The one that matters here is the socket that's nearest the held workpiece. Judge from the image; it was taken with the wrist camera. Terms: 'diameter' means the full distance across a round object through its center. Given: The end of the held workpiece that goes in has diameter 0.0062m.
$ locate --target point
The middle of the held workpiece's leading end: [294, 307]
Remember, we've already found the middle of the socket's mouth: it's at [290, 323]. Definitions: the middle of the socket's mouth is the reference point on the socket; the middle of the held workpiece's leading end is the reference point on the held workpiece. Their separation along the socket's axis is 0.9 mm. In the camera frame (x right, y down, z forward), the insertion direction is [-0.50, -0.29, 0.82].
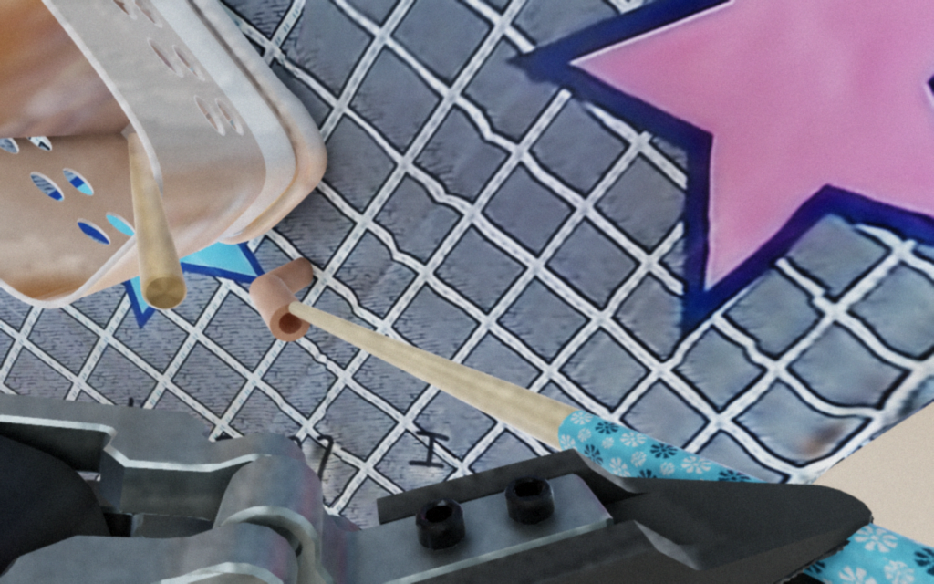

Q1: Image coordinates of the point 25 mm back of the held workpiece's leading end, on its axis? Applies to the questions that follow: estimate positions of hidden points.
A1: [316, 317]
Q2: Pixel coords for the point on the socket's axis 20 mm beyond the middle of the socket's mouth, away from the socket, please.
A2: [302, 340]
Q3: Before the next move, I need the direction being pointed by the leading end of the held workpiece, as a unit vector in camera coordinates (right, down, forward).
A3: [-0.58, -0.13, 0.80]
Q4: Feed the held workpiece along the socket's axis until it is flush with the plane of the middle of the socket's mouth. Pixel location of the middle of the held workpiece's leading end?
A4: [294, 306]
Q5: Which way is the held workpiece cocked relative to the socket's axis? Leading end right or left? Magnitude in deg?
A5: 6 deg left
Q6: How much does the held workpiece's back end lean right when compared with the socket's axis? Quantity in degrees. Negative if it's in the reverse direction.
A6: 6
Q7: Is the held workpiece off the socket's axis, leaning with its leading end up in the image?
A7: no
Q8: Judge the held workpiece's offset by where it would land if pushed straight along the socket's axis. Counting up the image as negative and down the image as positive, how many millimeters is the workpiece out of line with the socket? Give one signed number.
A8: -6.9 mm
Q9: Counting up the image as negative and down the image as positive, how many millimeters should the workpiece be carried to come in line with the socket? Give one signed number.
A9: +6.9 mm
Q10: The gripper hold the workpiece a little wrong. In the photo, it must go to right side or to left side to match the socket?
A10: Left side
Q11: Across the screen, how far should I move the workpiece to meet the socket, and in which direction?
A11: 2.2 mm to the left
